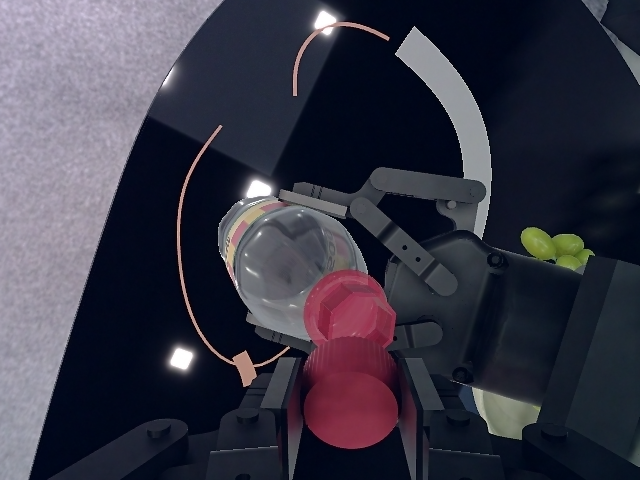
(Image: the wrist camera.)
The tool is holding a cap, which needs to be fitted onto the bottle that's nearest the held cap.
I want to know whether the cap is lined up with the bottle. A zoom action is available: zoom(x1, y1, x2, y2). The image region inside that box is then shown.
zoom(260, 240, 480, 460)
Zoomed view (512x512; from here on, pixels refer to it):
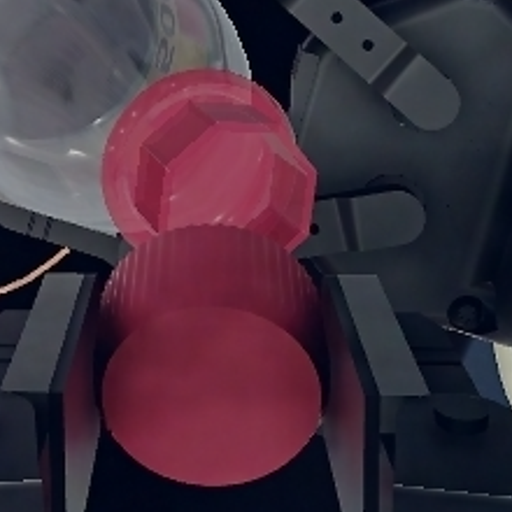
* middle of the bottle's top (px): (239, 201)
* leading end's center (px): (210, 320)
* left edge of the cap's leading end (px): (99, 311)
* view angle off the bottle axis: 28°
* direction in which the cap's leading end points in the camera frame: [0.05, -0.35, 0.94]
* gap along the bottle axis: 8.6 mm
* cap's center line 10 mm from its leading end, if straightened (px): (236, 351)
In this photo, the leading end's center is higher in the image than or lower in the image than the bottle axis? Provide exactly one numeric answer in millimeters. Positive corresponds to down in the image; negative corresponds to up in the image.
13.4
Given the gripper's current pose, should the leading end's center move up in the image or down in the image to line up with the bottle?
up
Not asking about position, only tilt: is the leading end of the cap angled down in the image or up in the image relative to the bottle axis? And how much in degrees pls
12° up
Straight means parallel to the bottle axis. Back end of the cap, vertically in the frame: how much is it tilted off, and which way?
12°, down
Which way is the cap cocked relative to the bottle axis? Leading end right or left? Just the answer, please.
right
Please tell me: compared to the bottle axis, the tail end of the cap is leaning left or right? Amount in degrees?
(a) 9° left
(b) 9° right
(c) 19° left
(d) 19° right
c
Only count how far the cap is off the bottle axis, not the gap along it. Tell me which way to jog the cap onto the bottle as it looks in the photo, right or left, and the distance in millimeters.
Right, 7.3 millimeters
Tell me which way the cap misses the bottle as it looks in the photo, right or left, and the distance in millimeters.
Left, 7.3 millimeters
